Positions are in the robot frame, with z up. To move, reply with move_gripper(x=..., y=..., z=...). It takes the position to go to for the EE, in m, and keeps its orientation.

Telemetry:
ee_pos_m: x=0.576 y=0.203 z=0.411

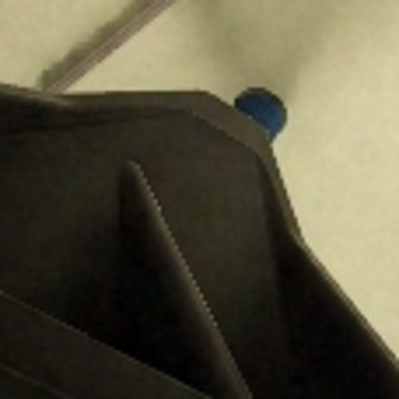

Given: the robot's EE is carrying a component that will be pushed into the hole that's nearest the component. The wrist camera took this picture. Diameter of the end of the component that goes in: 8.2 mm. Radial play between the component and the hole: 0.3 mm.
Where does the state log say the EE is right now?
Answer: x=0.576 y=0.203 z=0.411
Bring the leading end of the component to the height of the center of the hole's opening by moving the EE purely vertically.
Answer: move_gripper(x=0.576, y=0.203, z=0.409)
